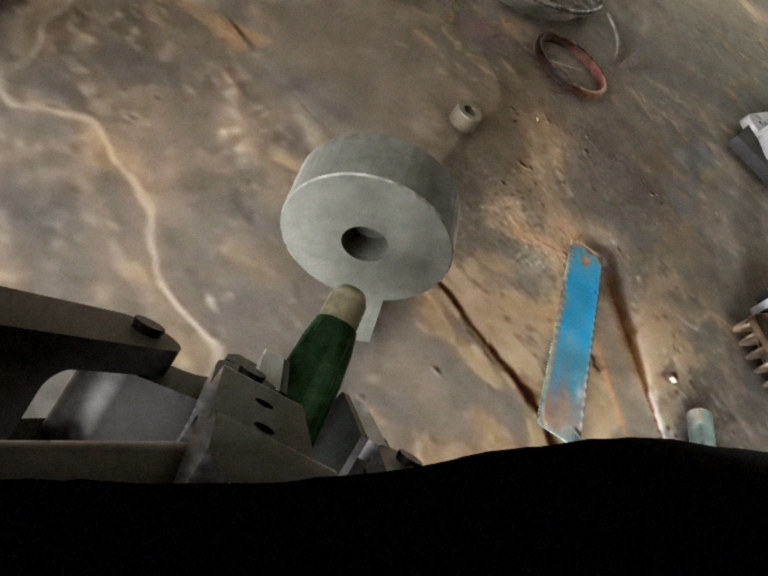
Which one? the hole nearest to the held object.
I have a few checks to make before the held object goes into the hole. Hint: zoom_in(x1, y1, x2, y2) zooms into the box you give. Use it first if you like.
zoom_in(220, 90, 570, 440)
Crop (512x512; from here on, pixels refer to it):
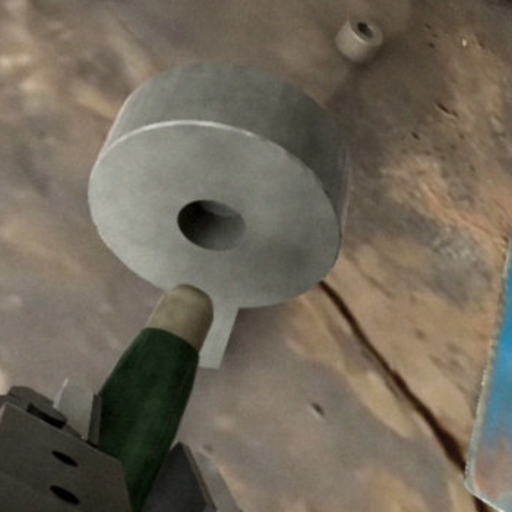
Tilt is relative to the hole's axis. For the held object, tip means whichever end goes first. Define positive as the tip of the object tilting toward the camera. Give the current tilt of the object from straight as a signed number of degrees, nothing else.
10.4
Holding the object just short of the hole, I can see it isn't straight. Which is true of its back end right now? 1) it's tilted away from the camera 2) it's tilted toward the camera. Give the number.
1
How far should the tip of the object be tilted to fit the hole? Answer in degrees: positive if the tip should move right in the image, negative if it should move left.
-8.0°
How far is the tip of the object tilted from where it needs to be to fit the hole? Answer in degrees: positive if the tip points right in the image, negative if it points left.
+8.0°
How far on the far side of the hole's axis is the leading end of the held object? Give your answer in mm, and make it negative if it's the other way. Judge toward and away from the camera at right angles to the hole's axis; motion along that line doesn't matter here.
-9.1
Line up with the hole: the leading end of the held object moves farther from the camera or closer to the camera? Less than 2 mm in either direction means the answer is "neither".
Farther
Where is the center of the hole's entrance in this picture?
(212, 226)
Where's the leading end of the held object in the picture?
(195, 293)
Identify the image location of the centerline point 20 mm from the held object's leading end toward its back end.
(152, 380)
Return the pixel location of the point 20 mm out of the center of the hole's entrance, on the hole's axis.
(190, 294)
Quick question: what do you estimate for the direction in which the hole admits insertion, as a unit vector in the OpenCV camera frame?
[0.20, -0.75, 0.63]
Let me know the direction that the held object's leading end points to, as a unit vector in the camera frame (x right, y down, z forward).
[0.37, -0.80, 0.48]
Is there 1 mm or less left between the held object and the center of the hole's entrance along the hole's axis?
No
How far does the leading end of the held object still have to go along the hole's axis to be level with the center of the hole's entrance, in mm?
26.4 mm
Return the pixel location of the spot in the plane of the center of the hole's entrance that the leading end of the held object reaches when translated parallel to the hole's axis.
(223, 199)
